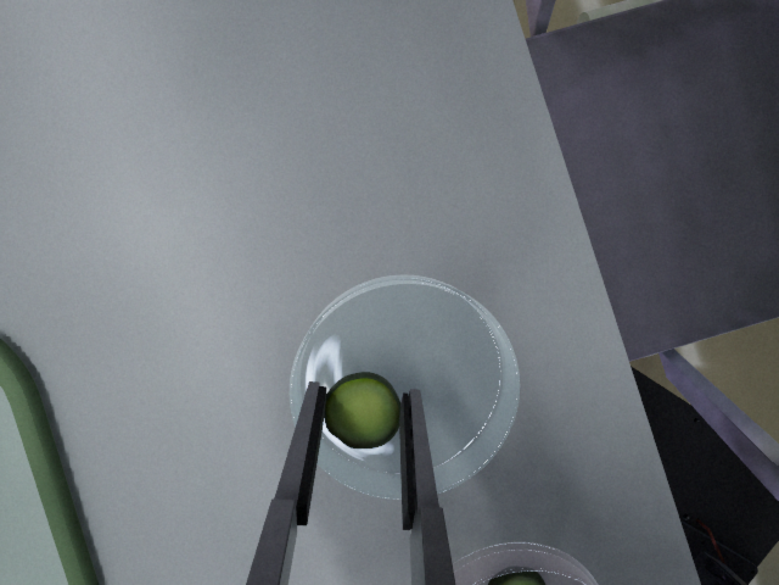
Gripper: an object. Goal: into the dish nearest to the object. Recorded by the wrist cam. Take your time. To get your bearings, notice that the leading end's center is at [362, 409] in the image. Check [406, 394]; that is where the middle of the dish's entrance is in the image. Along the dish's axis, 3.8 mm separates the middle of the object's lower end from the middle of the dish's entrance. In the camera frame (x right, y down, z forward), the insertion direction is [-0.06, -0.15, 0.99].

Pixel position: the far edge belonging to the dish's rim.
[417, 495]
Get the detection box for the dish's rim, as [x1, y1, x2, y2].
[293, 283, 516, 496]
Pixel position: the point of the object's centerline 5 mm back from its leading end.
[362, 415]
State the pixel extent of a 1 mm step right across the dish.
2.4
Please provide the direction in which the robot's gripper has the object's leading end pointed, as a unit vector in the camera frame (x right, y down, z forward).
[-0.06, -0.16, 0.99]
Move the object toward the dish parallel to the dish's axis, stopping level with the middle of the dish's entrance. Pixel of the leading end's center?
[362, 405]
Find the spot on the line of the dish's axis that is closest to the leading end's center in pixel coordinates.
[407, 398]
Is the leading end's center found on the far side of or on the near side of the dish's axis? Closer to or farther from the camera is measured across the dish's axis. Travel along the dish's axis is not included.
far side
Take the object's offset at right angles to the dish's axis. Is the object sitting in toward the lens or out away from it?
out
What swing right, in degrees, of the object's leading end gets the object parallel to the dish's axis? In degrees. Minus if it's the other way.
0
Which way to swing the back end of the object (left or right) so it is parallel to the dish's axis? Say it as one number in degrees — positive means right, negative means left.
0
